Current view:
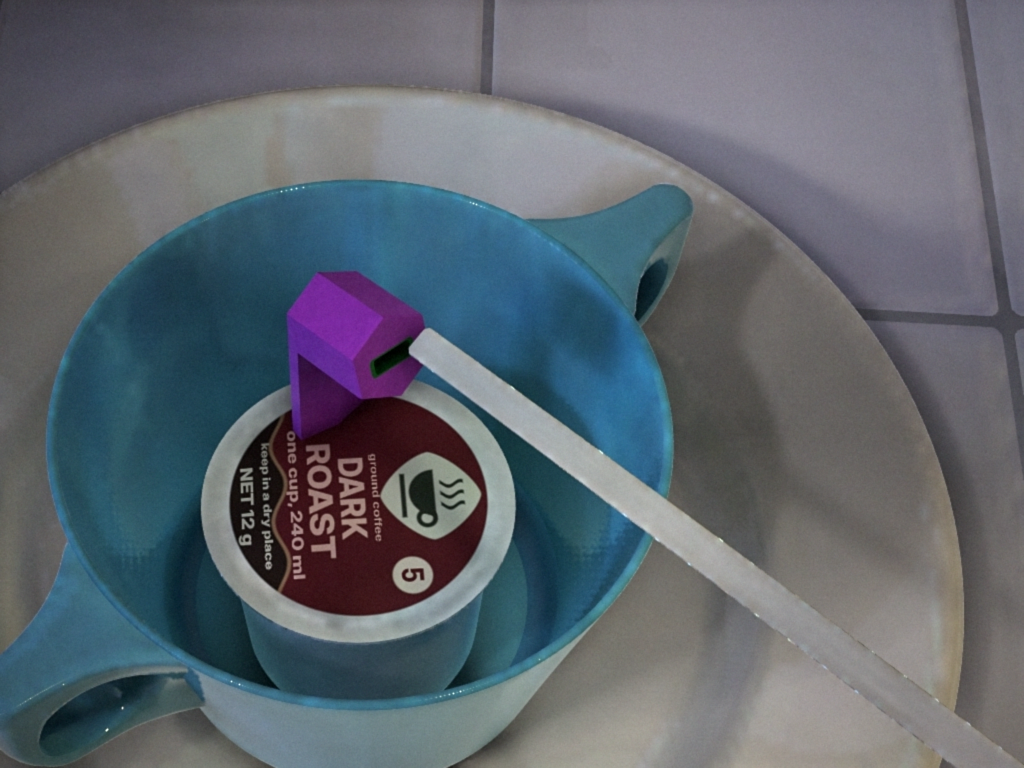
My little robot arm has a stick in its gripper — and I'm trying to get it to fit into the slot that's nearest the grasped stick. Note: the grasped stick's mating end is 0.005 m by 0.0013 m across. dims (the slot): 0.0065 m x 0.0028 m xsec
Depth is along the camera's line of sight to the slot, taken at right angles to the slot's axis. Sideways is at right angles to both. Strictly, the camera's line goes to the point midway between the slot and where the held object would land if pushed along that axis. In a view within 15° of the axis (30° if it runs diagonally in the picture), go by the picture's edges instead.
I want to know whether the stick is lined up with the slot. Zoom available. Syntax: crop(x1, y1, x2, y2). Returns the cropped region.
crop(310, 230, 570, 490)
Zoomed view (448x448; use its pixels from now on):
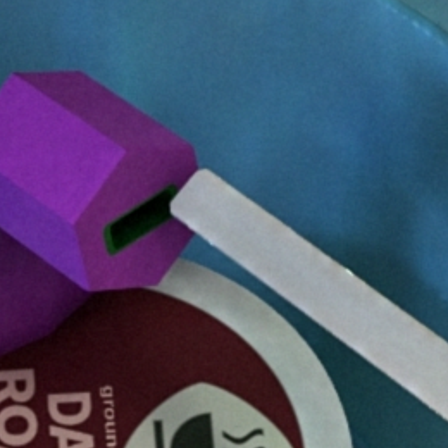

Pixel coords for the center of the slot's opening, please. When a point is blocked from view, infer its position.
(142, 219)

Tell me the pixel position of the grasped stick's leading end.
(187, 190)

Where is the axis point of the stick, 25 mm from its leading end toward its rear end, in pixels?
(374, 331)

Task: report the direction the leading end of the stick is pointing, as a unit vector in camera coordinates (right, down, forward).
[-0.62, -0.46, 0.63]

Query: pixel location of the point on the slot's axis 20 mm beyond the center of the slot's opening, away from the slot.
(291, 324)

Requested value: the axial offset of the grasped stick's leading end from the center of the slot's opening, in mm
2.6 mm

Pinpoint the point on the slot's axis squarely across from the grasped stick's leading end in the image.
(160, 232)

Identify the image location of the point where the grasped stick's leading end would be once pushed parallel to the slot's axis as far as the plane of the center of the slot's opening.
(168, 177)

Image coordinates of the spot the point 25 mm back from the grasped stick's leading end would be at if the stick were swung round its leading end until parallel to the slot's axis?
(380, 321)

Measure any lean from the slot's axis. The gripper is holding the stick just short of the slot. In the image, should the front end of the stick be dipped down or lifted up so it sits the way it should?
down

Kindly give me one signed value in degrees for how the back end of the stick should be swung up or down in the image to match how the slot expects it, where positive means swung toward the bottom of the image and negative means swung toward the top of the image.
-2°

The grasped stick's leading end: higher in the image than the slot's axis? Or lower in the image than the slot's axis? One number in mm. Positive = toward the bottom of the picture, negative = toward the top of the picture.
-4.2

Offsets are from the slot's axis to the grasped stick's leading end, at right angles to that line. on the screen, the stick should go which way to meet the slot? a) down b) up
a

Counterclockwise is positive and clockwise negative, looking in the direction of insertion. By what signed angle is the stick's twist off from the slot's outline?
+27°
